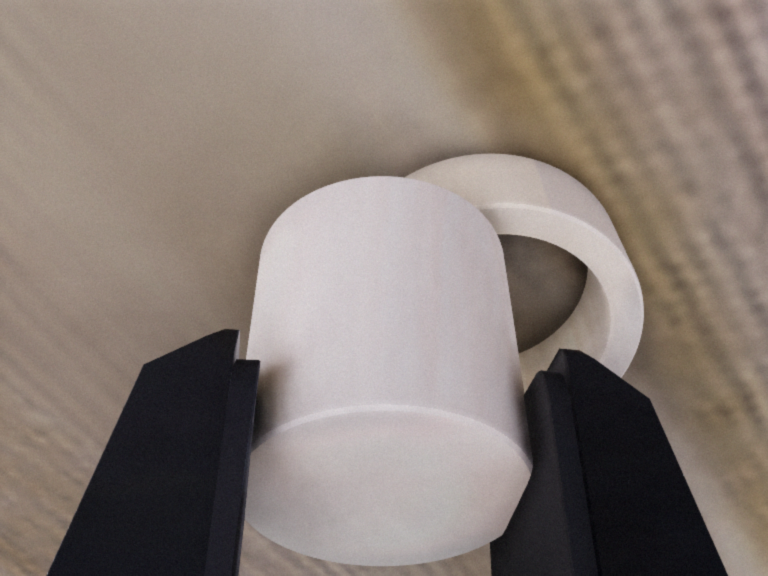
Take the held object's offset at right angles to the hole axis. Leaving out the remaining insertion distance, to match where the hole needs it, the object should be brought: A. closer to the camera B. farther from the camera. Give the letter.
B
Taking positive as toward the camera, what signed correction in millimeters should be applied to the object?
-17.2 mm
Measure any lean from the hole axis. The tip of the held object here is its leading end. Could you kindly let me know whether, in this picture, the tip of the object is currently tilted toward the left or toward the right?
The tip is tilted toward the right.
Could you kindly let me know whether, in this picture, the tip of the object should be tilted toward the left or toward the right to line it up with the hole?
The tip should be tilted toward the left.
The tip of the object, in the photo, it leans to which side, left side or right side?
right
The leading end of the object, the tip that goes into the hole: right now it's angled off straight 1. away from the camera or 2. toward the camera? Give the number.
2
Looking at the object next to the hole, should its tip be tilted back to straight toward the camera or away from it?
Its tip should be tilted back away from the camera.
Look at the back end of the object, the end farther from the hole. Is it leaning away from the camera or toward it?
Away
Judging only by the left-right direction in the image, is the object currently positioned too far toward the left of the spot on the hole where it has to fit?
Yes
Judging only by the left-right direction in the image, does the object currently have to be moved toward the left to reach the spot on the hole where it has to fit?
No
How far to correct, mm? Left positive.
-12.8 mm
